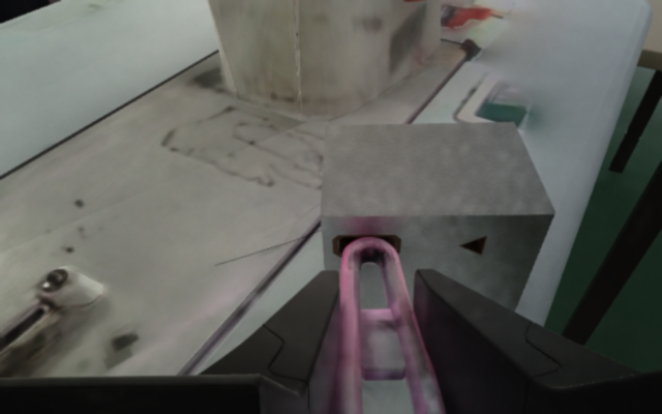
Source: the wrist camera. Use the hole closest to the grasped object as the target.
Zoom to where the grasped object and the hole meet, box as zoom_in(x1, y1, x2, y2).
zoom_in(260, 164, 510, 414)
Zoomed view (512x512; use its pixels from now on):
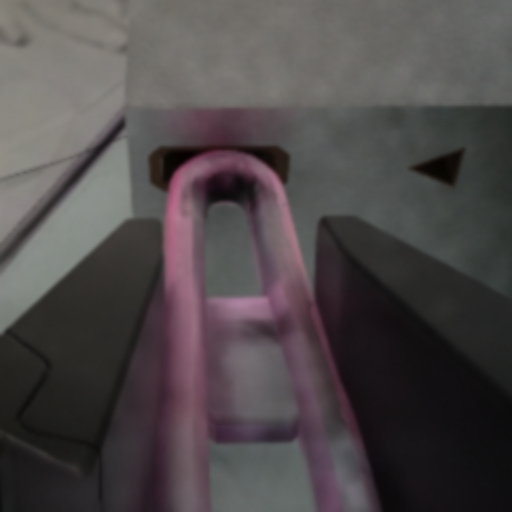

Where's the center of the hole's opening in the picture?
[218, 169]

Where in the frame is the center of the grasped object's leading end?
[221, 168]

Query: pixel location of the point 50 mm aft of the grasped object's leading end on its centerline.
[251, 403]

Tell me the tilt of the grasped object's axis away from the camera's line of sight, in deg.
29°

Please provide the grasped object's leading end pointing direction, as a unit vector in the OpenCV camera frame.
[0.01, -0.41, 0.91]

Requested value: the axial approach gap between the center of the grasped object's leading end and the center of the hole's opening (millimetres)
1.3 mm

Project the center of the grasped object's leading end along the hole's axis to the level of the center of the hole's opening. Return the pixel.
[221, 161]

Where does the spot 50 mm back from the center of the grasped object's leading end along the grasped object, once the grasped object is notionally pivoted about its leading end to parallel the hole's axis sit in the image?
[236, 502]

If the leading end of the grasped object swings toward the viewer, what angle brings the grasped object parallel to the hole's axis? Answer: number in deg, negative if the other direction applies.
20

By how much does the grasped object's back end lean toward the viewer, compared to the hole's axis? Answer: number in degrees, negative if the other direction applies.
20

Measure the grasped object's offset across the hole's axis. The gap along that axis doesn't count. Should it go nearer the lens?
No

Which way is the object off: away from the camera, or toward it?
toward

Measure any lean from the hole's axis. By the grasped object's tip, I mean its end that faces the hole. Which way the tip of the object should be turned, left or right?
It should be turned to the right.

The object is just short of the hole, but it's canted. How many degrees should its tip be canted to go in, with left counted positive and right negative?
-2°
